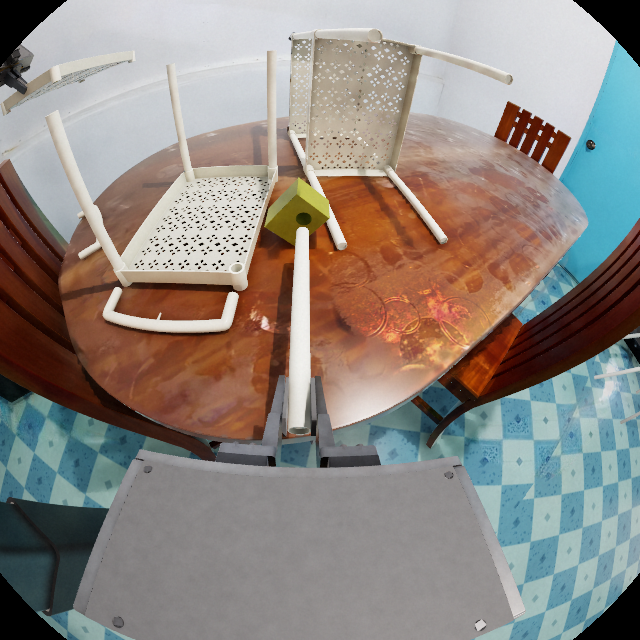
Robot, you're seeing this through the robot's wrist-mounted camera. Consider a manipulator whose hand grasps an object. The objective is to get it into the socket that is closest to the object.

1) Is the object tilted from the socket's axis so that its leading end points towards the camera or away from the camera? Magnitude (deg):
8° away
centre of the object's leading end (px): (302, 232)
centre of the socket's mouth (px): (303, 218)
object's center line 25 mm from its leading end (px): (302, 242)
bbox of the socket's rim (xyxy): [295, 212, 311, 225]
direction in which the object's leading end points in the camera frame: [-0.03, -0.74, 0.67]
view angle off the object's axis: 30°
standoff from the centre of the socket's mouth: 29 mm
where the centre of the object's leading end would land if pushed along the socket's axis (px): (303, 218)
